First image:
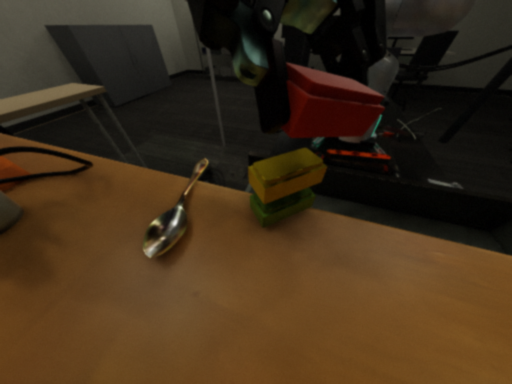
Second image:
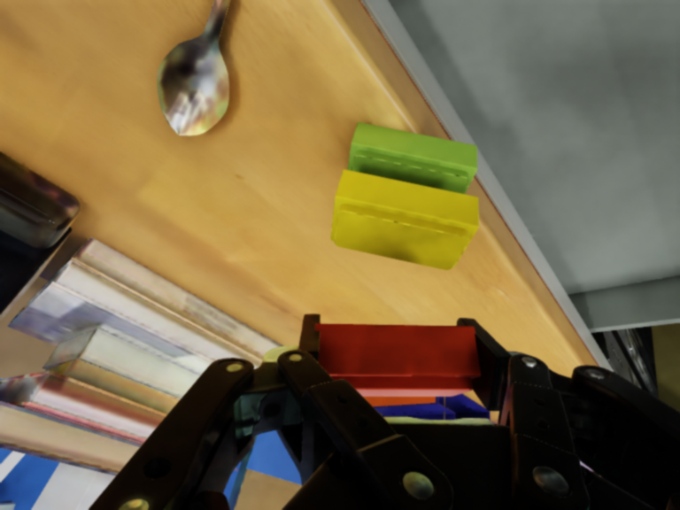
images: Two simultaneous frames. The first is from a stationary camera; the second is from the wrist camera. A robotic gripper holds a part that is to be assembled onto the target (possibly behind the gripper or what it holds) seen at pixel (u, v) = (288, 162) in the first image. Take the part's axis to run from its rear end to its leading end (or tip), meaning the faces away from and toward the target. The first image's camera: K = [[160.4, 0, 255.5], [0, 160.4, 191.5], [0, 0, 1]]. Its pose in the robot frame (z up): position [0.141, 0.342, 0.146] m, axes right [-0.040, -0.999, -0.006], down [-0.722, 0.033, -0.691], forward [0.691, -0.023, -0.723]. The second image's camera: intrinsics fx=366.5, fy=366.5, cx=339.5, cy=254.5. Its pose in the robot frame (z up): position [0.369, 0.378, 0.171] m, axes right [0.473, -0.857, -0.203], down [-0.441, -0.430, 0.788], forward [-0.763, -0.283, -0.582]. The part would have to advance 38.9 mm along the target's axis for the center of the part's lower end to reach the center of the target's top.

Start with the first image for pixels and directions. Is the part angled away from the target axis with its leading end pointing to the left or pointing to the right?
left
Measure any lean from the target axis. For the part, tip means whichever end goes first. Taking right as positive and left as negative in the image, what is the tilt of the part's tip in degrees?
-15°
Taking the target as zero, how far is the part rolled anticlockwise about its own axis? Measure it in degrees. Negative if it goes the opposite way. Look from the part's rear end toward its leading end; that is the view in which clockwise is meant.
0
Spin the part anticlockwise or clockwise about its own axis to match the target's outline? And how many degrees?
0°
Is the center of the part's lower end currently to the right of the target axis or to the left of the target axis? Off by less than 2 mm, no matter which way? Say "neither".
right
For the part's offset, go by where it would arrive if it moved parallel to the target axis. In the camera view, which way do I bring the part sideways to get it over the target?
To the left
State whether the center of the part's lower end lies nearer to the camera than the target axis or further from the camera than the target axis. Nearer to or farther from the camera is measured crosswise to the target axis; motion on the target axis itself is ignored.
nearer
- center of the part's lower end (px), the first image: [315, 123]
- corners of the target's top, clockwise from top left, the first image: [251, 162], [305, 146], [325, 161], [266, 181]
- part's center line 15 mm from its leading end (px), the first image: [329, 98]
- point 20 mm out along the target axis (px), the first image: [292, 140]
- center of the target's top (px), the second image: [397, 242]
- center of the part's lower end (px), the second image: [388, 334]
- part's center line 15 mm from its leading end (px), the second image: [390, 370]
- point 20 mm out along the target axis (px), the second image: [392, 278]
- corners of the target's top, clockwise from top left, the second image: [337, 209], [471, 238], [450, 272], [333, 246]
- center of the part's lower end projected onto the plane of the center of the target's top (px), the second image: [398, 262]
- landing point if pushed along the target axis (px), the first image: [303, 170]
